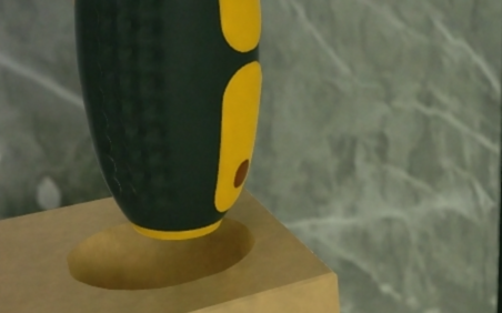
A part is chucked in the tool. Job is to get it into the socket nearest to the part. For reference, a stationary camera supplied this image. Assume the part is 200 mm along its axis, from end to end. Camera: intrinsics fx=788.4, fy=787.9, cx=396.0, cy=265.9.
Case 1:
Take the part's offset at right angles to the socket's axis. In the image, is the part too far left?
No

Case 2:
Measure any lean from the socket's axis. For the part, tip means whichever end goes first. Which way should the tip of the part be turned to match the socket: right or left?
Right

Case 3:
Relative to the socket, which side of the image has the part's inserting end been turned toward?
Left

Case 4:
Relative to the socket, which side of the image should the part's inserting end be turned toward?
Right

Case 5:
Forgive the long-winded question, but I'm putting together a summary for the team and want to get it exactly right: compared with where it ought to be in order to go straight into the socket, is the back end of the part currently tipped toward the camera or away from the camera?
Toward

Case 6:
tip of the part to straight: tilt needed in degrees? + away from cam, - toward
-4°

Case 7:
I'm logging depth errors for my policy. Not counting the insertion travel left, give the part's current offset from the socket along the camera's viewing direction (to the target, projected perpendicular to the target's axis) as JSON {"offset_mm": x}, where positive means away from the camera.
{"offset_mm": 2}

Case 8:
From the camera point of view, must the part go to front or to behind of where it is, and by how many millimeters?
To front, 2 mm

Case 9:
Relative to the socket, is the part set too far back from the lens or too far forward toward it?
Too far back from the lens, 2 mm.
